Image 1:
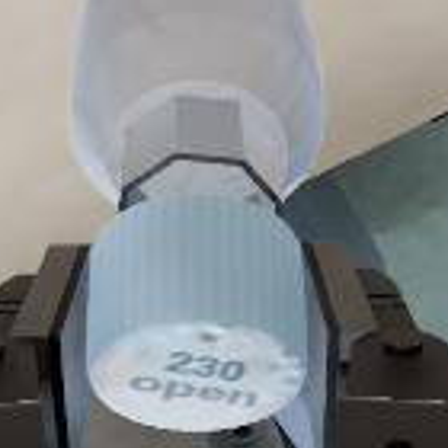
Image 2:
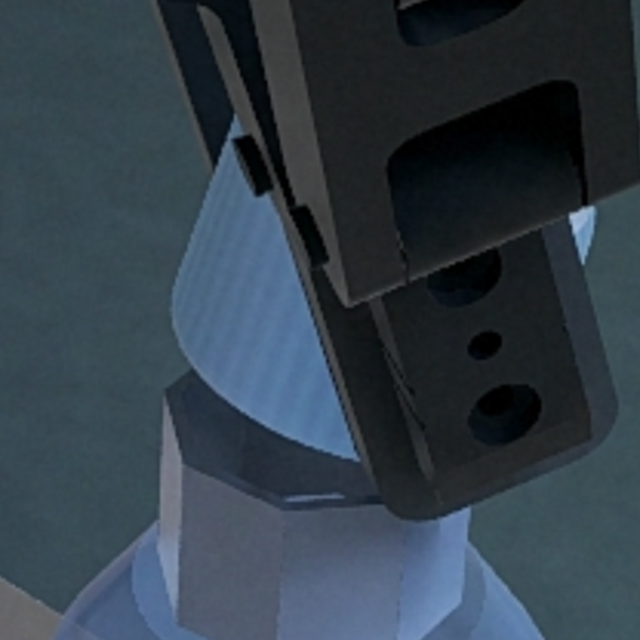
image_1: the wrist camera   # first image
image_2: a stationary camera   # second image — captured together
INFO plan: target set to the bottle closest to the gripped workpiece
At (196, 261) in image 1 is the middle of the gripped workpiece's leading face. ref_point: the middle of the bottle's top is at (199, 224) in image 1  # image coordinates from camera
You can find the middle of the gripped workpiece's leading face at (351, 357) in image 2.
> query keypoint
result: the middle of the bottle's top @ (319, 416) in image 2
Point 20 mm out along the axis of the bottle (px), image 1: (201, 305)
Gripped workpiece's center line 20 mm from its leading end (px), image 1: (196, 368)
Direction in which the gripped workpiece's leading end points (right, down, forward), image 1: [0.00, -0.75, 0.67]
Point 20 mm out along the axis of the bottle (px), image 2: (331, 233)
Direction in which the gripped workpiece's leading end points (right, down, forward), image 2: [-0.31, 0.80, 0.52]
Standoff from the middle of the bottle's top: 6.5 mm
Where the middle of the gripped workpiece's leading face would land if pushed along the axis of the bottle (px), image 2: (347, 416)
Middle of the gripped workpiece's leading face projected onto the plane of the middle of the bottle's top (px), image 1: (196, 236)
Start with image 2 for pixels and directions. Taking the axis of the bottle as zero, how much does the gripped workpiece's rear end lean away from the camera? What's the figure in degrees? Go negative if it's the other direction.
4
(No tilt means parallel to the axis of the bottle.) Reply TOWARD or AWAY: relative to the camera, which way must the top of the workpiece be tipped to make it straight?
TOWARD
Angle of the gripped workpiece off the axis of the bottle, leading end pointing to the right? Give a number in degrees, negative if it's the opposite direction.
-13
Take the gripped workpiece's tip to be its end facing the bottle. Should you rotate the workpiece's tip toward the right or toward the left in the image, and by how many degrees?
Toward the right, 13°
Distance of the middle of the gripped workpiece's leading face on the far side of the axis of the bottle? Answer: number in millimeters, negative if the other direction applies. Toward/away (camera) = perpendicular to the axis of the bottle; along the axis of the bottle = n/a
0.4
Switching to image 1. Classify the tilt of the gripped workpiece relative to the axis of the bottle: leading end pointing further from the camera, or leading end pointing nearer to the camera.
Nearer
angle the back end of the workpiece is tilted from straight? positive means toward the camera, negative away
-13°
